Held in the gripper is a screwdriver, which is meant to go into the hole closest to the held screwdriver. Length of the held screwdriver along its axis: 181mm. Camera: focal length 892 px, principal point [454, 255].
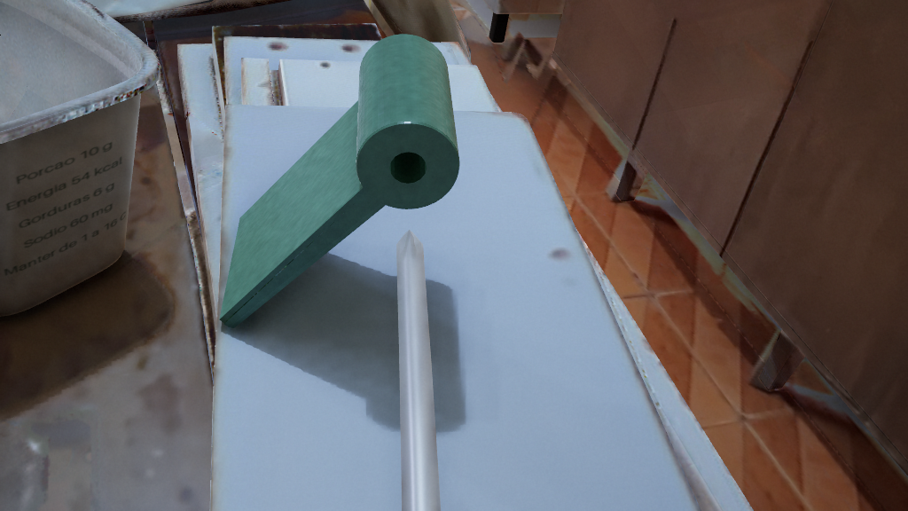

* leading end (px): [409, 231]
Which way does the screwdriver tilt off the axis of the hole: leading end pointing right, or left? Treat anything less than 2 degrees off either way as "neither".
neither
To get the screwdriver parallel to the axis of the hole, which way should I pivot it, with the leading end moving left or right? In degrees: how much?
0 degrees
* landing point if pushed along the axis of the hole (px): [406, 161]
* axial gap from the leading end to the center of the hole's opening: 23.9 mm
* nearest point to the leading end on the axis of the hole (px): [411, 238]
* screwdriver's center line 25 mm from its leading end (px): [412, 312]
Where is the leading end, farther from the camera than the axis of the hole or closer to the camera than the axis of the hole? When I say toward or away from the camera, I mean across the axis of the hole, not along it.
closer
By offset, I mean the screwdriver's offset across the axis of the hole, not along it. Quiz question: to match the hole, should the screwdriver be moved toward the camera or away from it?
Away from it
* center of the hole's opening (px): [408, 167]
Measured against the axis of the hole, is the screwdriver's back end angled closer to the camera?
yes
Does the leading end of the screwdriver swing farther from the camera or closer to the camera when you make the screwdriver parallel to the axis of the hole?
closer
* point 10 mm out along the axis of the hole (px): [409, 195]
